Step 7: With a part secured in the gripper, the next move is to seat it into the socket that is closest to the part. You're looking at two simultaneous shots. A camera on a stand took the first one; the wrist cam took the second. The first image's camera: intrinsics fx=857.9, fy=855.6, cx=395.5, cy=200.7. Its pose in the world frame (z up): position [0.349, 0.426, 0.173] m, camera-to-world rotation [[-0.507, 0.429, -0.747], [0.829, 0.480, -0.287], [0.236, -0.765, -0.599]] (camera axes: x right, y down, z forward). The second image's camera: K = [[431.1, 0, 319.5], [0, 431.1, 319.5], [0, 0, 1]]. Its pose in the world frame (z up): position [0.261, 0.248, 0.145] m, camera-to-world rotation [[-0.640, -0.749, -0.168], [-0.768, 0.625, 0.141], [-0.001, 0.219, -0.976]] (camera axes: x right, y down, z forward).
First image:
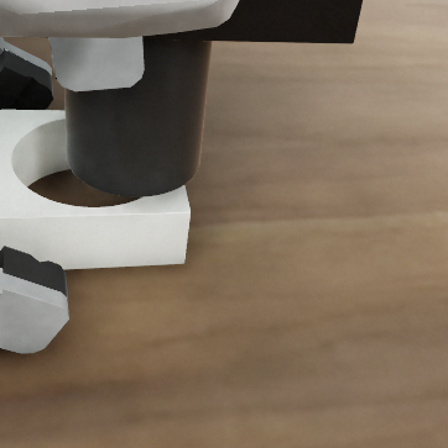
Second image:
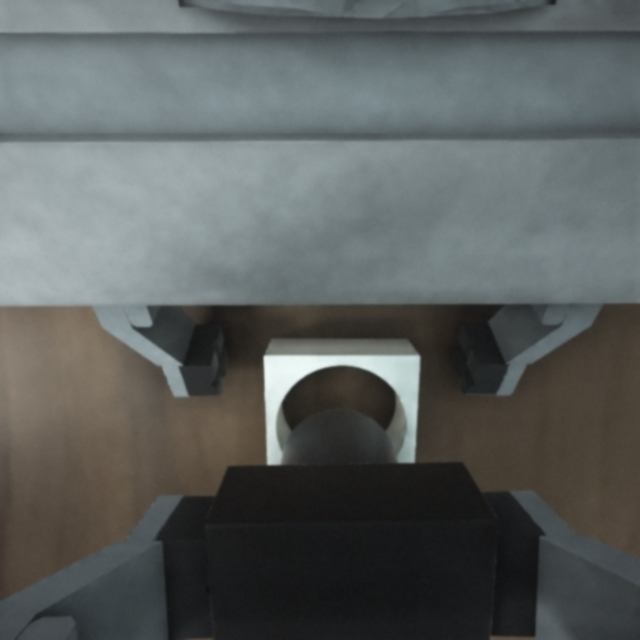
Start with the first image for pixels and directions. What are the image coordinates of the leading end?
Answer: (134, 156)
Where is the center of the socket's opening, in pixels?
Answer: (92, 159)
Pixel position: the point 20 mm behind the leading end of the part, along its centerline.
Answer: (137, 97)
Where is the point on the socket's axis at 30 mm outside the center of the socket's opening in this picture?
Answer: (95, 66)
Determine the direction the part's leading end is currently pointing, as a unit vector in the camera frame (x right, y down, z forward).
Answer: [-0.22, 0.76, 0.61]
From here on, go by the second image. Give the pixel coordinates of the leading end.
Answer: (338, 461)
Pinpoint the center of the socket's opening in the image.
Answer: (341, 427)
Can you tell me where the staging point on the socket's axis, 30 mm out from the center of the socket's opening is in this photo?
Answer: (347, 483)
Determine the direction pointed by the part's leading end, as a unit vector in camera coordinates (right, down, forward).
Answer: [0.01, -0.20, 0.98]
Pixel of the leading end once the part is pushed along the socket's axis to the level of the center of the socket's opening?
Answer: (338, 459)
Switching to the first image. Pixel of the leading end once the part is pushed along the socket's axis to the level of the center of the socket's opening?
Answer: (134, 160)
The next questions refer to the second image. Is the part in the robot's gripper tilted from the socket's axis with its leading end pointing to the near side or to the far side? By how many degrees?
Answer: Far side, 1°
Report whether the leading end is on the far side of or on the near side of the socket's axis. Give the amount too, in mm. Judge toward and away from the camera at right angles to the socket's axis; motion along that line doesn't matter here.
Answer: Far side, 11.0 mm
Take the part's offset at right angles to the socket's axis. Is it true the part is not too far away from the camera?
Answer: No
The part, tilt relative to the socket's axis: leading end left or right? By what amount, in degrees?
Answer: 0°
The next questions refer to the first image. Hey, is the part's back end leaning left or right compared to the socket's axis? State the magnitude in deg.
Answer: Left, 1°
